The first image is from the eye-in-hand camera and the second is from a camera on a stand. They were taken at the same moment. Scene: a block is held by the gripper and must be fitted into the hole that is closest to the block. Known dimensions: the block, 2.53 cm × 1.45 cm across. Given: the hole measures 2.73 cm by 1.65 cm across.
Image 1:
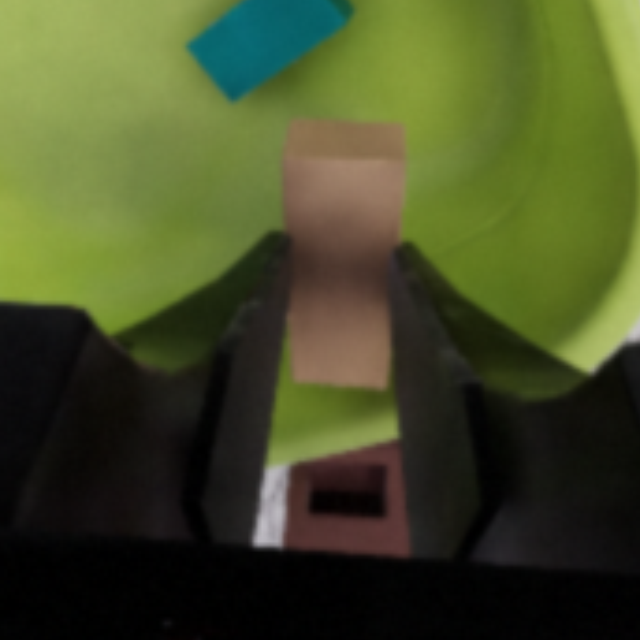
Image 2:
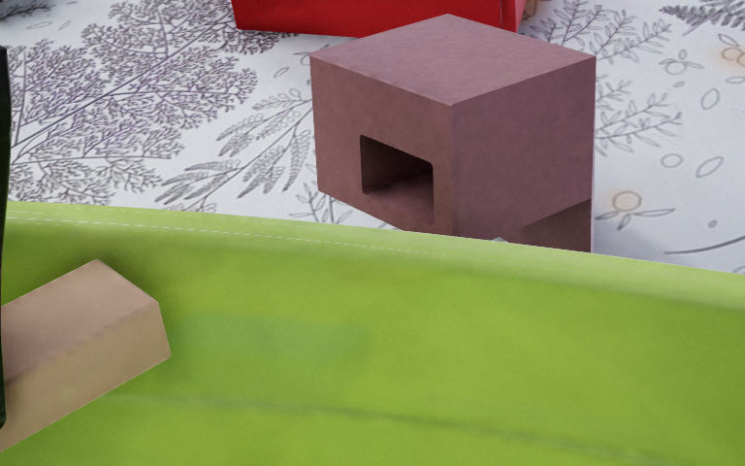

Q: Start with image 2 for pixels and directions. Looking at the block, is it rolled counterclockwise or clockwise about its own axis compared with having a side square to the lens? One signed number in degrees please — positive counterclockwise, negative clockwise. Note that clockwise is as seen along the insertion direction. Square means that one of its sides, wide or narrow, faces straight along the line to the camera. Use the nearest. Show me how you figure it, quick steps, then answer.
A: Across its leading end, its midline runs from (127, 277) to (142, 333)
Square to the camera, that would run from (118, 275) to (151, 336)
So it's rolled about 35° clockwise
Answer: -35
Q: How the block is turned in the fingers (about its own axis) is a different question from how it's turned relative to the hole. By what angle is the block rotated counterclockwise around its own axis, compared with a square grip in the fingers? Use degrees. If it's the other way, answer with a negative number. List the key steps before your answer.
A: Across its leading end, its midline runs from (127, 277) to (142, 333)
Square in the fingers, that would run from (127, 277) to (143, 333)
So it's rolled about 2° clockwise
Answer: -2
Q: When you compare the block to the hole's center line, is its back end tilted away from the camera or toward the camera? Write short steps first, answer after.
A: If it were straight, the block would be seen about 66° from end-on
It's seen about 71° from end-on
Its back end leans 71 - 66 = 5° away from the camera, so its leading end points toward the camera
Answer: away
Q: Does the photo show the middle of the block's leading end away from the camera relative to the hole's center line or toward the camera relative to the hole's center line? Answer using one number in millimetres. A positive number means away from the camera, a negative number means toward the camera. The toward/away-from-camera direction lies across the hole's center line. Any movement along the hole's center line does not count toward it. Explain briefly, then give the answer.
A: Image 2: leading end at (135, 305), hole at (396, 179)
Image 1: leading end at (340, 362), hole at (346, 488)
Let g be the gap along the axis, d the offset away from image 2's camera, and s the offset downward in image 2
s ≈ 6.1 mm
In image 2 it looks 61.1 mm out along the axis: 0.81 g + 0.59 d - 0.01 s = 61.1
In image 1 it looks -3.2 mm across the axis (right is positive): 0.85 d - 0.52 s = -3.2
Solving: g = 75.5 mm, d = 0.0 mm
Answer: 0.0
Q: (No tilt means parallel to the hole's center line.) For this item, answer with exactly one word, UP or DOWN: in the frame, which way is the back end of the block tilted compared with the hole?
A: DOWN
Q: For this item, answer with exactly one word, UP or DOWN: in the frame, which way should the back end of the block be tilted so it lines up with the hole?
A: UP
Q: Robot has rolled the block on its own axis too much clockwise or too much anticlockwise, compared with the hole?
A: clockwise
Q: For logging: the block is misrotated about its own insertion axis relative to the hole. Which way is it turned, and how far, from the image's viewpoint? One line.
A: clockwise 2 degrees
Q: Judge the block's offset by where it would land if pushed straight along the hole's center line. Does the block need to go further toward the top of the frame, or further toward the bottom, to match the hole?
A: Further toward the top
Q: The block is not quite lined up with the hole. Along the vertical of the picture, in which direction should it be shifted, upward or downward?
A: Upward
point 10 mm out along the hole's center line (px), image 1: (347, 476)
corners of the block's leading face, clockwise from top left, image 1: (297, 336), (387, 343), (387, 391), (290, 383)
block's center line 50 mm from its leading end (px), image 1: (343, 226)
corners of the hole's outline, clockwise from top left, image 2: (359, 133), (432, 163), (434, 227), (362, 194)
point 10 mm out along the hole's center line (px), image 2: (364, 191)
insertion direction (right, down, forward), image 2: [0.77, -0.30, 0.56]
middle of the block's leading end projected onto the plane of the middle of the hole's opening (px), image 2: (405, 203)
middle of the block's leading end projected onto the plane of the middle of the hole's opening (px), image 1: (338, 470)
